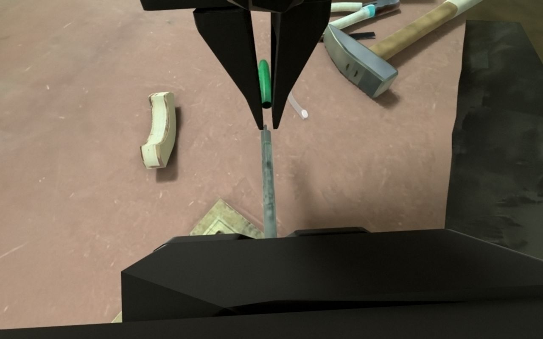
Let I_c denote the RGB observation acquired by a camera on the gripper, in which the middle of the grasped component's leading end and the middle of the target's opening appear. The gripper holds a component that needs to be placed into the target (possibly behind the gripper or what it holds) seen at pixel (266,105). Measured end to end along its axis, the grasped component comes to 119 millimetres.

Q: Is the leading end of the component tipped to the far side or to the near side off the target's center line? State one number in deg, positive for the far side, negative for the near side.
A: 3
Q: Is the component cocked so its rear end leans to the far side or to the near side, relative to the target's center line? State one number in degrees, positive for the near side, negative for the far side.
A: 3
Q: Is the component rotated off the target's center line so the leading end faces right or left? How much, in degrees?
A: 1° right
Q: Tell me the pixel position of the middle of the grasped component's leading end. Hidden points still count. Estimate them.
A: [265, 124]
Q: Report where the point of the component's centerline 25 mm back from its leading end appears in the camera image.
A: [266, 154]
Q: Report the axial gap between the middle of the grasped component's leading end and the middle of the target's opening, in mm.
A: 18.3
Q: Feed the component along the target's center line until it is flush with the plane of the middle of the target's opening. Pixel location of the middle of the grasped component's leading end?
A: [263, 104]
